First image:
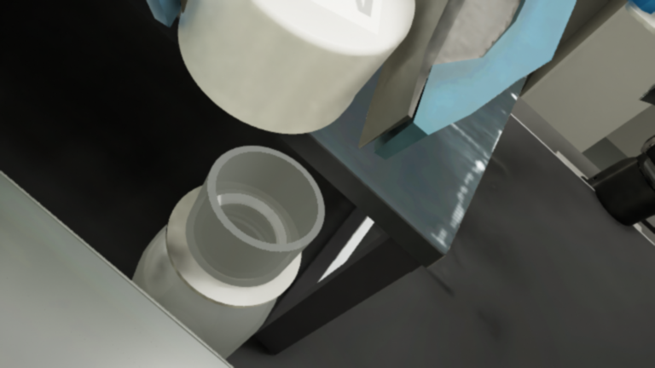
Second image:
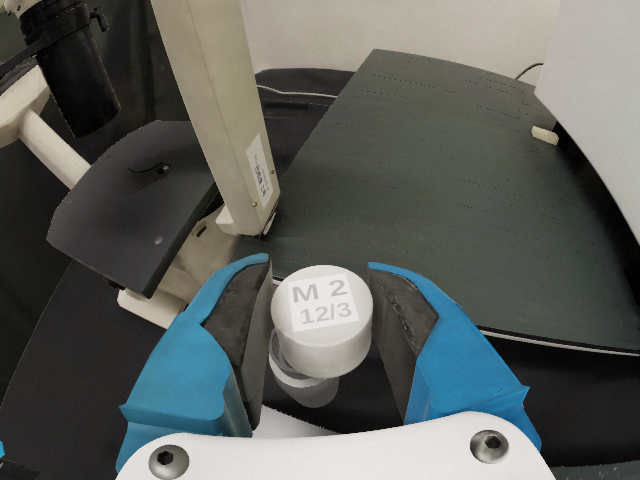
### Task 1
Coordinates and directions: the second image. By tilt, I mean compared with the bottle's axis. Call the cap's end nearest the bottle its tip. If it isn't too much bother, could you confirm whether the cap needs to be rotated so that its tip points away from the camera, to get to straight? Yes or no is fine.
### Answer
Yes
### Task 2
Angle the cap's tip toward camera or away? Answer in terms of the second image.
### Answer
away
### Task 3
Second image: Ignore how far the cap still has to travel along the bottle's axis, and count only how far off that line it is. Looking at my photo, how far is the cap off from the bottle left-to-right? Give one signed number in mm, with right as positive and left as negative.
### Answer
+14.4 mm
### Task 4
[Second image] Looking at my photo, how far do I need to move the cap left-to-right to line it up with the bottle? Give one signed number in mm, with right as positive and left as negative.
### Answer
-14.4 mm
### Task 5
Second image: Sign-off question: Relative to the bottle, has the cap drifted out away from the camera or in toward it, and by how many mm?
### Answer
In toward the camera, 11.5 mm
